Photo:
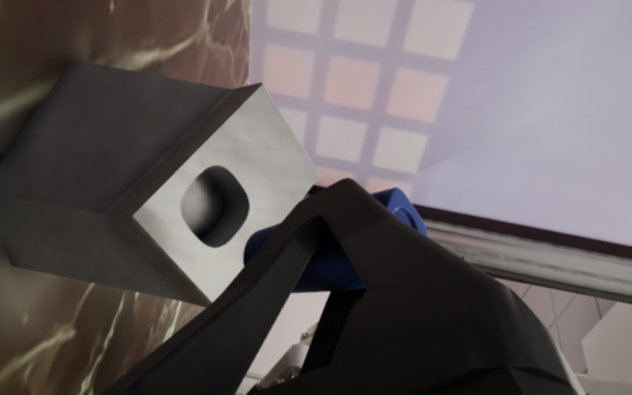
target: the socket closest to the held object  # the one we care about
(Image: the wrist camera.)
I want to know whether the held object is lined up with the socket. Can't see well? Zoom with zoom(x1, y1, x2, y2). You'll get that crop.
zoom(50, 105, 340, 395)
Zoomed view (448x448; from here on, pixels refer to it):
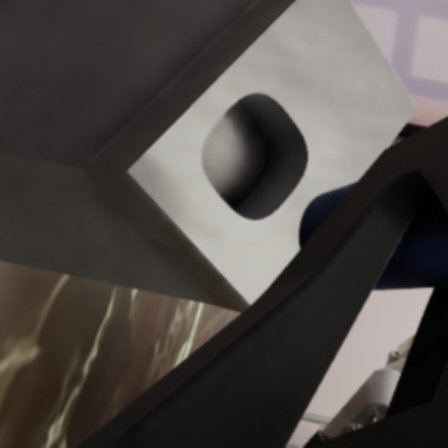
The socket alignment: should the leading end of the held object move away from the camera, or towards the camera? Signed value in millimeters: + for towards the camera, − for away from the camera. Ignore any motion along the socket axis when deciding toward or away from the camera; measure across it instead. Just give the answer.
-4
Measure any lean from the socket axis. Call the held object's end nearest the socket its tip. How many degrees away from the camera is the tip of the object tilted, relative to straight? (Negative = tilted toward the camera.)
-4°
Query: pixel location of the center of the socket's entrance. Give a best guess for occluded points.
[257, 156]
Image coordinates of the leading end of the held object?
[335, 241]
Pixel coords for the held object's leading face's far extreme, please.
[369, 243]
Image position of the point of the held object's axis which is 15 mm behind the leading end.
[406, 227]
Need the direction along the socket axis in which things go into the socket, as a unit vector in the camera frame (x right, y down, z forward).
[-0.71, -0.01, 0.70]
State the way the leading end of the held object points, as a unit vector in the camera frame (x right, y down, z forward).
[-0.76, 0.22, 0.61]
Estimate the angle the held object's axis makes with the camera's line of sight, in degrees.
46
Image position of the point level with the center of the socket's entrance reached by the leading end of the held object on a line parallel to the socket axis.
[233, 226]
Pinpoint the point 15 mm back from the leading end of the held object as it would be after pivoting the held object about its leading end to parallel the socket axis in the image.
[401, 251]
